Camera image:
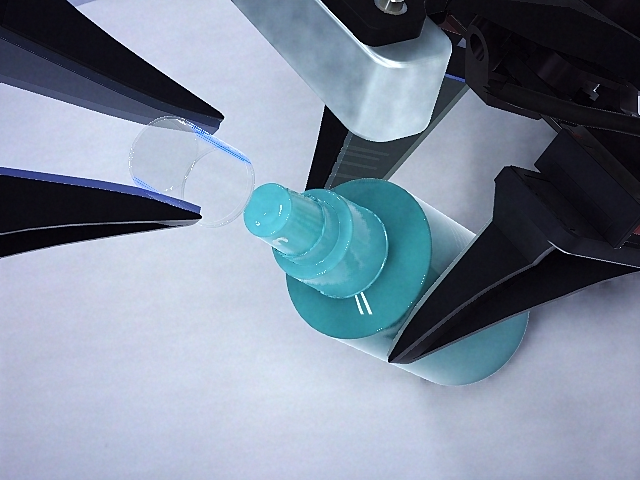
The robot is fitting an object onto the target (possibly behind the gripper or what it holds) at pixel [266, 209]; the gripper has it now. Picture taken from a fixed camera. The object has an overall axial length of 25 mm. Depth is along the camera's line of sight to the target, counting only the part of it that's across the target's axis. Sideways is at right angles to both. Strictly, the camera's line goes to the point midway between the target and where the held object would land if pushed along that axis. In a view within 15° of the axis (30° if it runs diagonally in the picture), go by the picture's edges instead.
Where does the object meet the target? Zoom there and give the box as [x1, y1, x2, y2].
[140, 60, 400, 320]
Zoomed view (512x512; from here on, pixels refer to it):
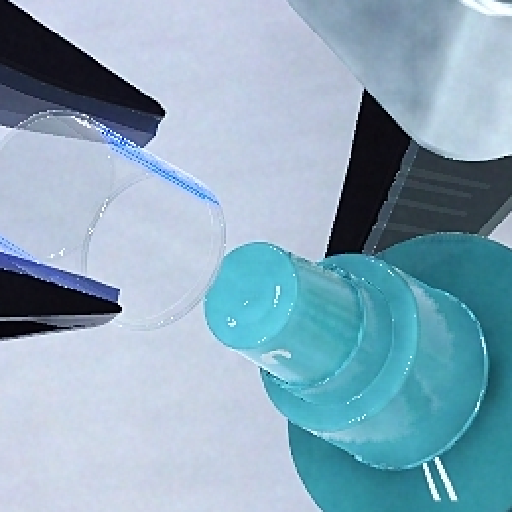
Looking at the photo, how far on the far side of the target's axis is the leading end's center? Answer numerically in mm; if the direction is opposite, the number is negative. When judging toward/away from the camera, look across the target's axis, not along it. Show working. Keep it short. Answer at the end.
Leading end at (153, 250), target at (248, 294)
Gap along the axis ≈ 24.8 mm
Pushed straight on, it lands at (260, 308)
Its miss has a component of 17.6 px toward the camera
Scale that way ≈ 6.16 px/mm
Offset = 17.6 / 6.16 = 2.9 mm
Answer: -2.9
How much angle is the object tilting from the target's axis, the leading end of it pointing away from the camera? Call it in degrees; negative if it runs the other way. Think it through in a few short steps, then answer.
Leading end at (153, 250)
20 mm back along its center line: (66, 199)
If it were straight, that would be at (59, 199)
The difference has a component of 6.7 px toward the camera
At about 6.44 px/mm, that's 6.7 / 6.44 = 1.0 mm
Its back end leans asin(1.0 / 20) = 3° that way, so its leading end points away from the camera
Answer: 3
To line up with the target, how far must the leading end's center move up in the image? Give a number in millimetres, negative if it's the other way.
0.9
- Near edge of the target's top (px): (288, 315)
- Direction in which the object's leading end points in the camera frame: [0.46, 0.27, 0.85]
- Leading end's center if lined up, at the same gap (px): (141, 235)
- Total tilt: 3 degrees
